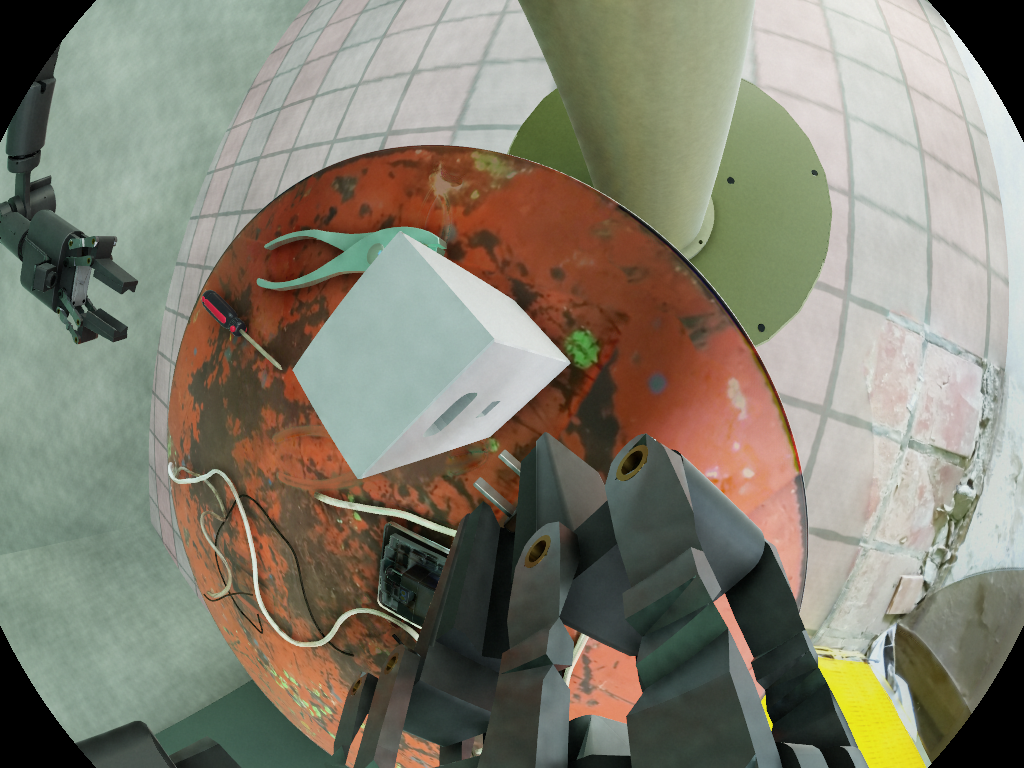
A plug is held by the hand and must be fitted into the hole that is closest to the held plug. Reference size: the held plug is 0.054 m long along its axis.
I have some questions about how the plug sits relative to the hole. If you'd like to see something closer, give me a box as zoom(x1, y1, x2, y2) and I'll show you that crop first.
zoom(400, 390, 550, 540)
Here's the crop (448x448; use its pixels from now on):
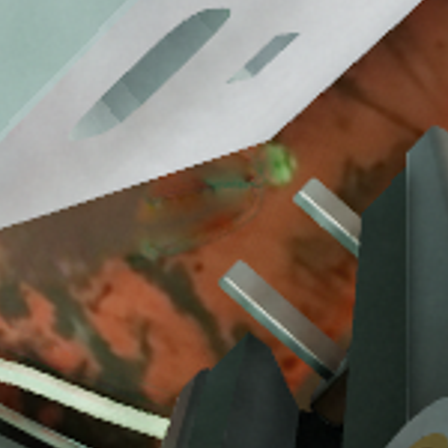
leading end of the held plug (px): [264, 230]
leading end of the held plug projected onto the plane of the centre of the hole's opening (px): [145, 79]
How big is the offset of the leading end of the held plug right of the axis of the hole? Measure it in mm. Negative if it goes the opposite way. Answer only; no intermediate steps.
-0.6
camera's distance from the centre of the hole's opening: 13.0 cm
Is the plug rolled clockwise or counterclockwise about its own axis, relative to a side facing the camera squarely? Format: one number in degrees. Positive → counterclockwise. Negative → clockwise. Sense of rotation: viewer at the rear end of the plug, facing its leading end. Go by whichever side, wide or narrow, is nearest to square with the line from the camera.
23
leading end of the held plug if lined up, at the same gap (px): [268, 226]
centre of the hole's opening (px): [149, 75]
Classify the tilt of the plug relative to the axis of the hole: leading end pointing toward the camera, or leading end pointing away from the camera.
toward
